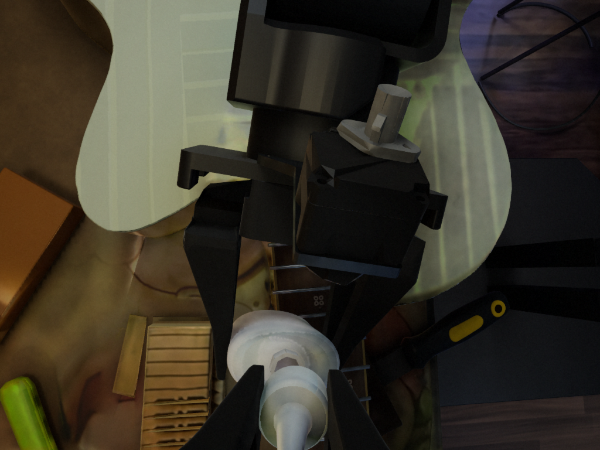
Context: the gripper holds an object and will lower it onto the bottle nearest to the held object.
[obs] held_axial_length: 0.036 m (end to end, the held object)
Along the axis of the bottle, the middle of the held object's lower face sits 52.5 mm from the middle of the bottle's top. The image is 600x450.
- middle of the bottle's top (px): x=287, y=369
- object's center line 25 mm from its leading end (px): x=290, y=448
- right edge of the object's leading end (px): x=328, y=399
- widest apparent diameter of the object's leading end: 68 px
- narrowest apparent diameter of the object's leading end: 66 px
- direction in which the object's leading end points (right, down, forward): [0.02, 0.01, 1.00]
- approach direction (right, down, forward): [-0.13, 0.10, 0.99]
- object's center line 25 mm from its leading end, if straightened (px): x=310, y=436
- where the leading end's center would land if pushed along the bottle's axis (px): x=277, y=357
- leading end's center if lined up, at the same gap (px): x=309, y=417
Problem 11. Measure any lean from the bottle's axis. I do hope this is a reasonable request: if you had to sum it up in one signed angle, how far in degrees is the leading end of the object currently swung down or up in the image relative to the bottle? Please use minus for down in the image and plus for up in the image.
+5°
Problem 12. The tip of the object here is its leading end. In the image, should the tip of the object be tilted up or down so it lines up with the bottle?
down
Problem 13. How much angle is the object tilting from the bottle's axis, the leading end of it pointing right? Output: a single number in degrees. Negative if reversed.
9
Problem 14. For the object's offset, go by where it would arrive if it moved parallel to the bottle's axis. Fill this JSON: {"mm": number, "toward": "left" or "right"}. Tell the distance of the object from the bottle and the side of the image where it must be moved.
{"mm": 4, "toward": "right"}
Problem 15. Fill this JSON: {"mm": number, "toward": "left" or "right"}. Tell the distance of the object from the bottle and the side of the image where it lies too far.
{"mm": 4, "toward": "left"}
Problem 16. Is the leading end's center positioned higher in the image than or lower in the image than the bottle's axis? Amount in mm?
higher, 4 mm
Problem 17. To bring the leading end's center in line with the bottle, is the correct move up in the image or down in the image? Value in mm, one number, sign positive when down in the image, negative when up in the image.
4
